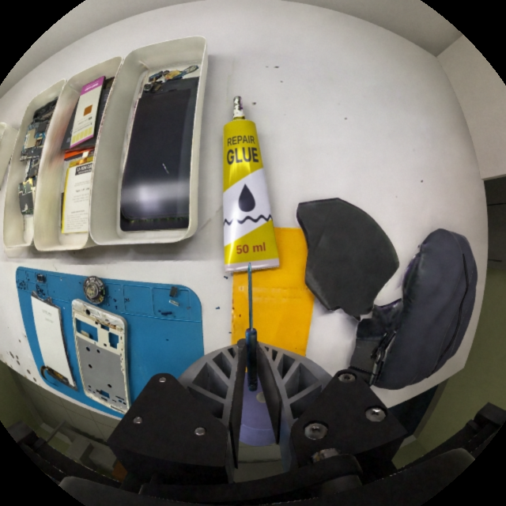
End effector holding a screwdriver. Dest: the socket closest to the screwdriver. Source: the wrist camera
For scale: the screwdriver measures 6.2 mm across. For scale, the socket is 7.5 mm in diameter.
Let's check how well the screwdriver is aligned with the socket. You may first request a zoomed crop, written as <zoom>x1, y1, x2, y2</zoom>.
<zoom>200, 320, 300, 420</zoom>
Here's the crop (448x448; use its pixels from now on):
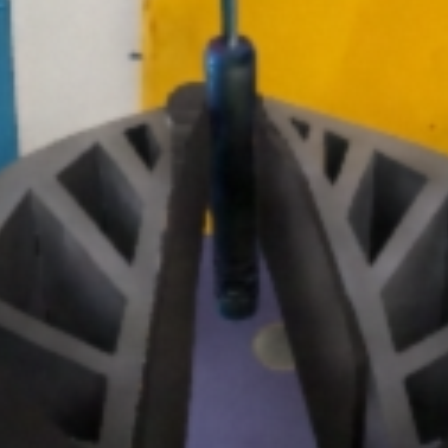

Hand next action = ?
Swing the screwdriver's back end 5° right and 10° towards the camera, pivoting on its leading end. Shift the screwdriver 7 mm right and 1 mm towards the camera. Then guide it straight in.

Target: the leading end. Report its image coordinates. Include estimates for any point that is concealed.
(237, 307)

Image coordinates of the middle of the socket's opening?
(282, 346)

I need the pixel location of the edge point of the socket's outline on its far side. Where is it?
(285, 325)

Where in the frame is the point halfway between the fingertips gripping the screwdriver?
(233, 165)

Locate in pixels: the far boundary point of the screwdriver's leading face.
(240, 292)

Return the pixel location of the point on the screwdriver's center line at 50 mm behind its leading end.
(228, 6)

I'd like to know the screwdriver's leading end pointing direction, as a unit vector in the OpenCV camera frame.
[0.02, 0.98, 0.17]

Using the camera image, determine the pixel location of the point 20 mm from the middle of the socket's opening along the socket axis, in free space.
(295, 272)

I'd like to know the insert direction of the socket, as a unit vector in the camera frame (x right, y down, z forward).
[-0.05, 0.94, 0.35]

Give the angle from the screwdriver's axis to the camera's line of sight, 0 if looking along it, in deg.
43°

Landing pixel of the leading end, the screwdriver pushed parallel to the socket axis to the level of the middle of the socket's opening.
(234, 337)
